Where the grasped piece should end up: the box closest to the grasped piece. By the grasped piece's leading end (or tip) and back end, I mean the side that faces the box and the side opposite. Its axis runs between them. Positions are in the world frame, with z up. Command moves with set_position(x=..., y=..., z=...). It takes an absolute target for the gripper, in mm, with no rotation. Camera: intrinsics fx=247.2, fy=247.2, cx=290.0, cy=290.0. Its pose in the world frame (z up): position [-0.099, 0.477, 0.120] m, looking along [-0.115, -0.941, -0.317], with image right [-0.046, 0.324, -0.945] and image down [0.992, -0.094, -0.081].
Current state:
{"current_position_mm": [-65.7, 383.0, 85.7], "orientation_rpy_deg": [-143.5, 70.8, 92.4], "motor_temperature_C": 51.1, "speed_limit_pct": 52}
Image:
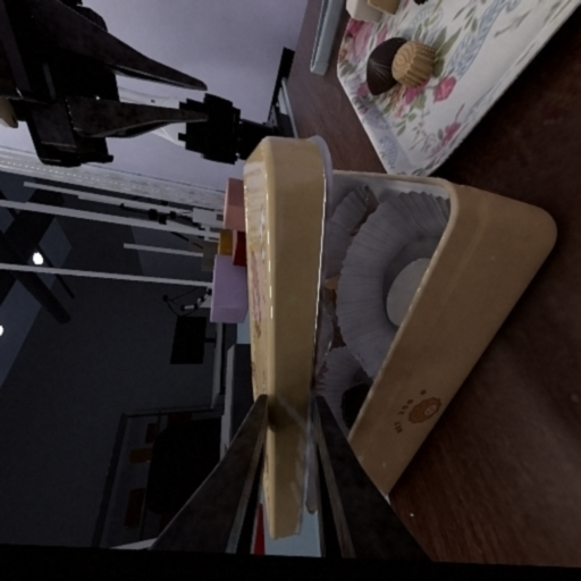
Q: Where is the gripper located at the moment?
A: [-65.7, 383.0, 85.7]
